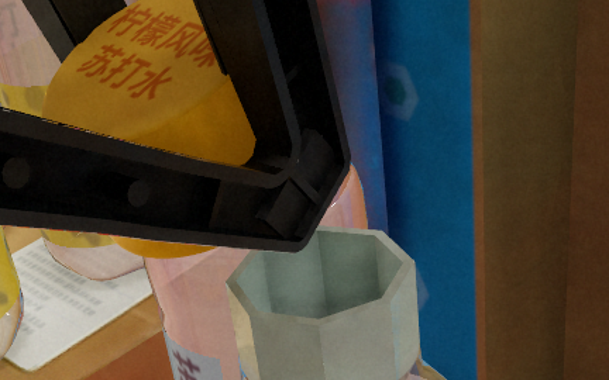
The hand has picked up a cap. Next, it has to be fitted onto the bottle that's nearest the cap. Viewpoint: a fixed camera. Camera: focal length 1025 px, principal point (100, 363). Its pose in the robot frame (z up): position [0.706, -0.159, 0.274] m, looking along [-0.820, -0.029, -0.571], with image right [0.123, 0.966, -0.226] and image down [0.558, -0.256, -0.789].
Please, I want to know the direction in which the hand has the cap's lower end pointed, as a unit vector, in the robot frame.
[-0.14, 0.28, -0.95]
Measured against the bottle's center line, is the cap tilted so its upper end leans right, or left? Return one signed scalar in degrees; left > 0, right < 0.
14.5
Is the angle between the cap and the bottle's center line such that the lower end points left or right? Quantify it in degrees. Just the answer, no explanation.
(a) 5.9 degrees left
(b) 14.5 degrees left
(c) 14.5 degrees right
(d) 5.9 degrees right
c
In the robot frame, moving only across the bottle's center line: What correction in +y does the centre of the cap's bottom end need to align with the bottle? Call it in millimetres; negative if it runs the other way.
12.0
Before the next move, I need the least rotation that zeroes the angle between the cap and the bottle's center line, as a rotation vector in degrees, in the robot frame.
[-16, -8, 0]
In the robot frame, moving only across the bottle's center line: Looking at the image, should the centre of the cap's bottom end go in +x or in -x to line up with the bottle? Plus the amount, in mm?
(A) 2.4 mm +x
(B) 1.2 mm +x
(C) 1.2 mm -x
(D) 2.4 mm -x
A
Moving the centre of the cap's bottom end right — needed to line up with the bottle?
yes
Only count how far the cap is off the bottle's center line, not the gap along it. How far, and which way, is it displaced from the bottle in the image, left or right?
12.3 mm left
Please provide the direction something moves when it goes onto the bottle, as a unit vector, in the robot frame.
[0.00, 0.00, -1.00]
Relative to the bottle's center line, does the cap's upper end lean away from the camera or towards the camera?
towards
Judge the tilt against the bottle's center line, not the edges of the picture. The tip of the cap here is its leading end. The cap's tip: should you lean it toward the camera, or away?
toward
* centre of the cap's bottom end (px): (208, 169)
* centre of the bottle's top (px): (318, 272)
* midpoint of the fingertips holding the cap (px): (214, 165)
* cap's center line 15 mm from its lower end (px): (159, 80)
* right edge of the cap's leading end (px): (323, 122)
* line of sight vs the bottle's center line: 57.7 degrees
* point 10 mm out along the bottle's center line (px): (310, 209)
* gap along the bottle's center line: 18.4 mm
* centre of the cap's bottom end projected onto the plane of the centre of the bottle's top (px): (230, 285)
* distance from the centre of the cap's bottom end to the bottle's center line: 12.3 mm
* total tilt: 18.3 degrees
